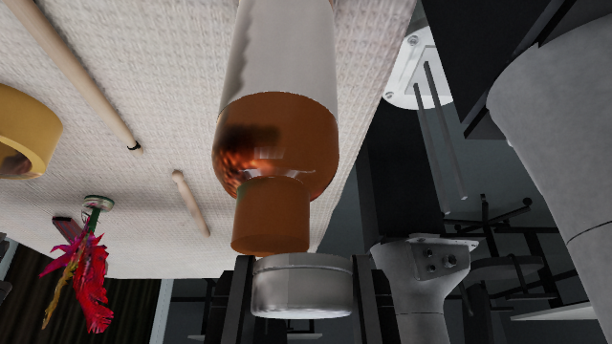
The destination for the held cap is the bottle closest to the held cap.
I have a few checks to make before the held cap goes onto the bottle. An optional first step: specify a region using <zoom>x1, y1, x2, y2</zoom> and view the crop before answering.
<zoom>210, 54, 500, 344</zoom>
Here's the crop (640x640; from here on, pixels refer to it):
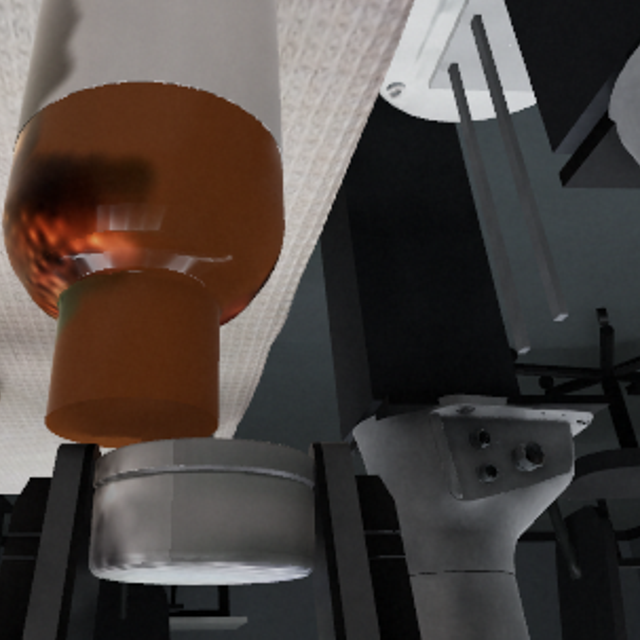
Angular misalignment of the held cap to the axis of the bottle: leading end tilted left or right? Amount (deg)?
right, 1°
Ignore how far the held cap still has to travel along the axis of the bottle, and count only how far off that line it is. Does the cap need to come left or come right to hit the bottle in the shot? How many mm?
Left, 14.0 mm
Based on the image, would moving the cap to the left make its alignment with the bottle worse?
No
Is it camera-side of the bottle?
Yes.
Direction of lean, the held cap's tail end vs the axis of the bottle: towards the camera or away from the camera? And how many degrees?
away, 1°
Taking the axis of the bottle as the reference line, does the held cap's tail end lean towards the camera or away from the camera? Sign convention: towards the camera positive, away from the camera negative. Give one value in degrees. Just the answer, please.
-1
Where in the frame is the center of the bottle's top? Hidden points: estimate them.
(132, 426)
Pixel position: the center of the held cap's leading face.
(204, 465)
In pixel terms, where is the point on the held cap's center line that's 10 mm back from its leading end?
(204, 521)
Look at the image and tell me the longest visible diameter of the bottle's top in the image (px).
175 px
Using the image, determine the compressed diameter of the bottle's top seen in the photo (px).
52 px
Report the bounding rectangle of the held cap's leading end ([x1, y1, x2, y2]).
[95, 437, 314, 487]
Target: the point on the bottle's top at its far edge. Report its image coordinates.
(135, 449)
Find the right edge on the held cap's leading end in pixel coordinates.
(312, 466)
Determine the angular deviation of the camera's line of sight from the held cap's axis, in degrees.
77°
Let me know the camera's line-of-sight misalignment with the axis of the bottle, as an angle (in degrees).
73°
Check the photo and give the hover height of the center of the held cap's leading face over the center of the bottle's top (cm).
0.87 cm
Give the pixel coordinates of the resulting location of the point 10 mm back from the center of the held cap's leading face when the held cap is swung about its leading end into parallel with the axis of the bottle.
(205, 521)
